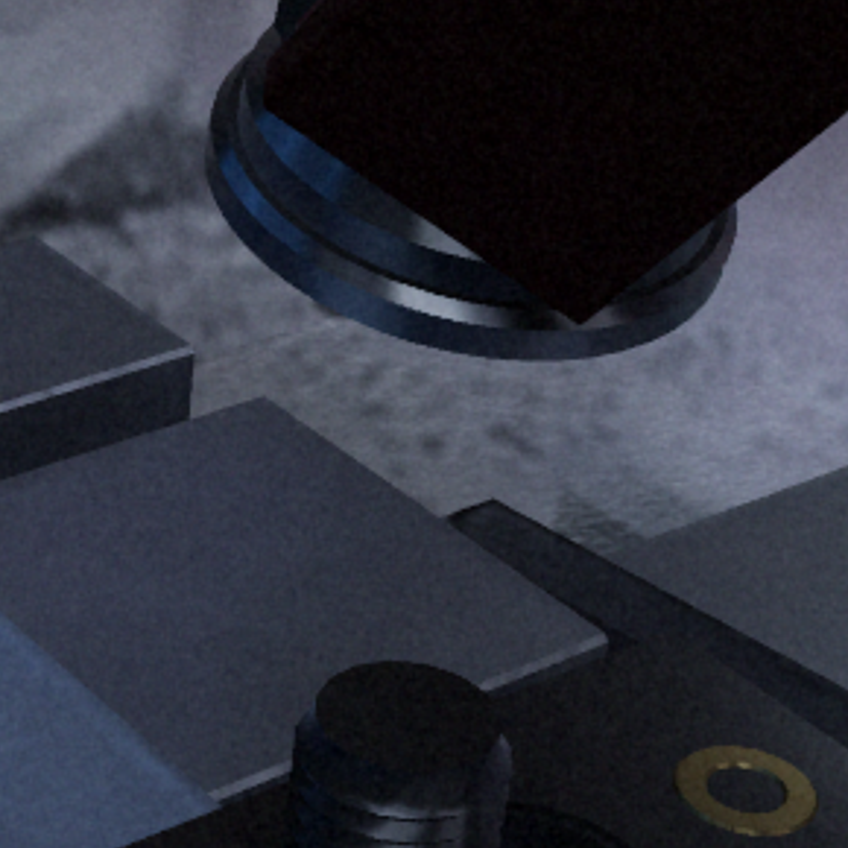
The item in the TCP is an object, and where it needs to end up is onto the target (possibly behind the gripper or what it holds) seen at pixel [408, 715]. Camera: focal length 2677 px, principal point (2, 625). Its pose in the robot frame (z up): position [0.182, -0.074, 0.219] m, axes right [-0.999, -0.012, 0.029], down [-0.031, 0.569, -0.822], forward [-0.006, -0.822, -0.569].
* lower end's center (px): (465, 190)
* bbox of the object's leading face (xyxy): [203, 41, 724, 361]
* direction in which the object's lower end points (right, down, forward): [-0.12, 0.70, 0.70]
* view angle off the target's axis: 54 degrees

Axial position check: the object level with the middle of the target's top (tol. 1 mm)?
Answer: no
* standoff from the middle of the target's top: 36.6 mm
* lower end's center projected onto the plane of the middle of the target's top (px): (396, 680)

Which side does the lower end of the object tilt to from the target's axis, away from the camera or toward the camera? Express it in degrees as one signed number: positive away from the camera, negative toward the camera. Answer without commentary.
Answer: 9

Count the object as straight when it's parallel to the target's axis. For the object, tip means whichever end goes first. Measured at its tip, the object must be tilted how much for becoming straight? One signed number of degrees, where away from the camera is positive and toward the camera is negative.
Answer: -9°

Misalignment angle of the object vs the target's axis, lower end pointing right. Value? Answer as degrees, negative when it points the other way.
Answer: -7

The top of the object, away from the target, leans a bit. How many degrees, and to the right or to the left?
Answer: 7° to the right

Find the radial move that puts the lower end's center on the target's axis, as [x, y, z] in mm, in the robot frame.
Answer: [-0.4, 3.9, 0.0]

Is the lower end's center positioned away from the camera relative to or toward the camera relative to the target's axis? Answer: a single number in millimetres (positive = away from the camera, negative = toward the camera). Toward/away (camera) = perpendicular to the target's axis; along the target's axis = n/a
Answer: 3.8

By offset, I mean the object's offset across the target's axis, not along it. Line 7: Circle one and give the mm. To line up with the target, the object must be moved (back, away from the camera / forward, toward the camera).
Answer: Forward, toward the camera, 3.8 mm

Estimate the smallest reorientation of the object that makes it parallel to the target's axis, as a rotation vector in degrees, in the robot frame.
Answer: [10, 6, 0]

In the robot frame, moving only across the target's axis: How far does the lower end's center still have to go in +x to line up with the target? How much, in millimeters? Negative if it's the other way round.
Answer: -0.4

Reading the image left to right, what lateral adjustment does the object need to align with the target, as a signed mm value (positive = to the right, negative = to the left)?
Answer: +1.1 mm

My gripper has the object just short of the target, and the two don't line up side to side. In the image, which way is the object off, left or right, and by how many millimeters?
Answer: Left, 1.1 mm
